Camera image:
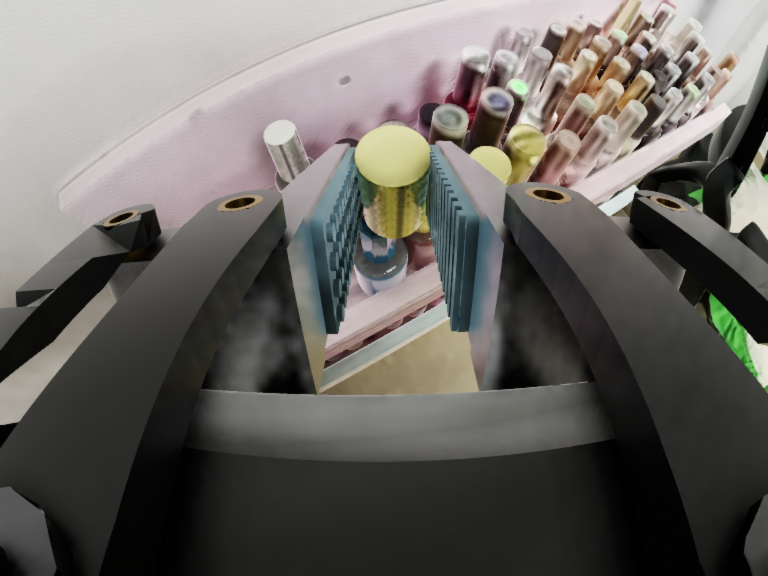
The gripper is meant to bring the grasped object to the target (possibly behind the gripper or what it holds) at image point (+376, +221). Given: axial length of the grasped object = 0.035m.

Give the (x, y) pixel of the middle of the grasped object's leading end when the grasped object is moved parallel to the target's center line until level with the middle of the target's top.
[393, 236]

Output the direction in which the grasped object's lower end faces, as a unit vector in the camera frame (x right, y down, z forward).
[0.03, 0.25, 0.97]

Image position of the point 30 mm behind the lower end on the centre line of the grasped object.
[393, 164]

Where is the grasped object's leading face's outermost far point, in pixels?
[392, 185]

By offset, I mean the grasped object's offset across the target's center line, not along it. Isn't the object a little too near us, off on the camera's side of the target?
Yes

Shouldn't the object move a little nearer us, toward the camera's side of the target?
No

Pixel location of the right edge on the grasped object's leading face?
[424, 210]

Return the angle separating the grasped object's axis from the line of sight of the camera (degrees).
26°

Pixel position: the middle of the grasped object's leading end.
[393, 211]

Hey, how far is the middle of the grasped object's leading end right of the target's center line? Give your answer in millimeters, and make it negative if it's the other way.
6.5

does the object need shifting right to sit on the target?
no

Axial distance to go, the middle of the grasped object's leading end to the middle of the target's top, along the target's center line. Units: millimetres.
22.2 mm

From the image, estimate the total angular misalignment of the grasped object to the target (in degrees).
1°
